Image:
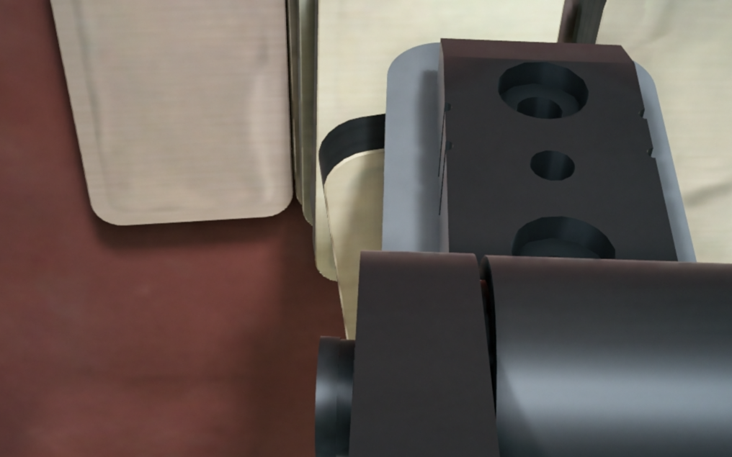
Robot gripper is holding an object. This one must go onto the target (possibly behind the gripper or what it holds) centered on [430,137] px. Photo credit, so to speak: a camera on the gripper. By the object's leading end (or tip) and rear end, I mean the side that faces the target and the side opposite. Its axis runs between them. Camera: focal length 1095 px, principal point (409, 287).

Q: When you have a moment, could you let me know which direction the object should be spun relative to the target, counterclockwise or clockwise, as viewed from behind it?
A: Clockwise
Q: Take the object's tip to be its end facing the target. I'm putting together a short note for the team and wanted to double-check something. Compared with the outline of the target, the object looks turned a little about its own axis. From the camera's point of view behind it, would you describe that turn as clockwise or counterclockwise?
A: Counterclockwise
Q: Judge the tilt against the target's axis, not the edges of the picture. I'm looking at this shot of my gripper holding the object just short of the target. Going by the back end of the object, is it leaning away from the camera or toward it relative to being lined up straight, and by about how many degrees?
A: Away from the camera, 6°
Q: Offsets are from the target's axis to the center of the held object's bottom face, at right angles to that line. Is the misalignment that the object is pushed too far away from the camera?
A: No
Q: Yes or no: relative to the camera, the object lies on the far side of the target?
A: No
